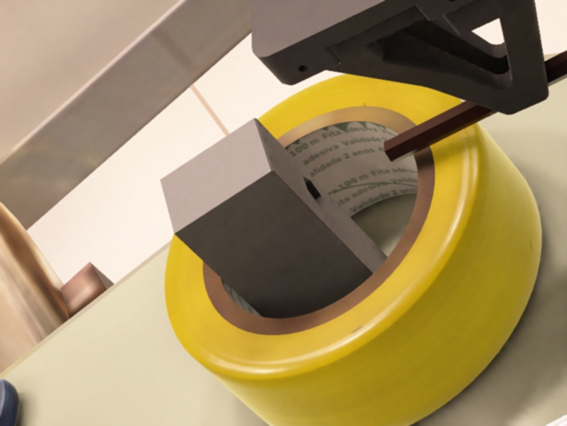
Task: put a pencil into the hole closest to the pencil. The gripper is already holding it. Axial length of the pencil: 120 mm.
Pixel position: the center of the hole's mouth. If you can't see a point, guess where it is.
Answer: x=314, y=192

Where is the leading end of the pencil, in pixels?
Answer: x=389, y=152

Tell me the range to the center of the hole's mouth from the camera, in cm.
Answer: 64.4 cm

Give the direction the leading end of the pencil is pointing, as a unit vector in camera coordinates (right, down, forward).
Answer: [-0.80, 0.40, 0.45]

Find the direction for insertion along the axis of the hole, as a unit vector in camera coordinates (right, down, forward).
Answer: [-0.82, 0.52, 0.24]

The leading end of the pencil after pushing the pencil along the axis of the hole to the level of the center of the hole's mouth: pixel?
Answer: x=319, y=197

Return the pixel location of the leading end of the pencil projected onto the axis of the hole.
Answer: x=384, y=147

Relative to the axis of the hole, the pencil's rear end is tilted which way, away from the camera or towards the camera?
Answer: Towards

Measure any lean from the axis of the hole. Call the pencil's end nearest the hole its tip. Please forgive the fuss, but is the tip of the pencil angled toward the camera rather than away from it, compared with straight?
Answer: No

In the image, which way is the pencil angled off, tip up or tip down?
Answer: Tip up

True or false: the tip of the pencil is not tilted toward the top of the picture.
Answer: False

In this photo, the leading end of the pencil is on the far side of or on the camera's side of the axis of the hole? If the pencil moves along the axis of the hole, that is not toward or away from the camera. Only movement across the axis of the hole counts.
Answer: Far side
